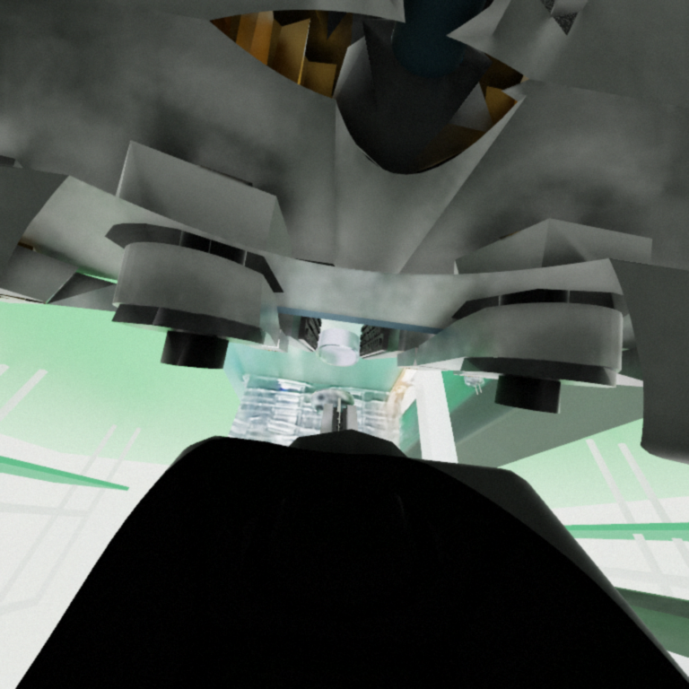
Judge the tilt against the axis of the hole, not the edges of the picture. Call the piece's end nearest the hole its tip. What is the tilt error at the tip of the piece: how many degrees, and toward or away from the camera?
15° away from the camera
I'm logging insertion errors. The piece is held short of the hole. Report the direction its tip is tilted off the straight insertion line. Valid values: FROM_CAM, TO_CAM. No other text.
FROM_CAM
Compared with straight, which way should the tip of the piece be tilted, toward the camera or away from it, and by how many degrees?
Toward the camera, 15°
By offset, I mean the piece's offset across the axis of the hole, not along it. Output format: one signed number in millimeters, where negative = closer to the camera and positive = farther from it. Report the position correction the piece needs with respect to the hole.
-2.0
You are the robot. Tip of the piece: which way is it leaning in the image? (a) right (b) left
b
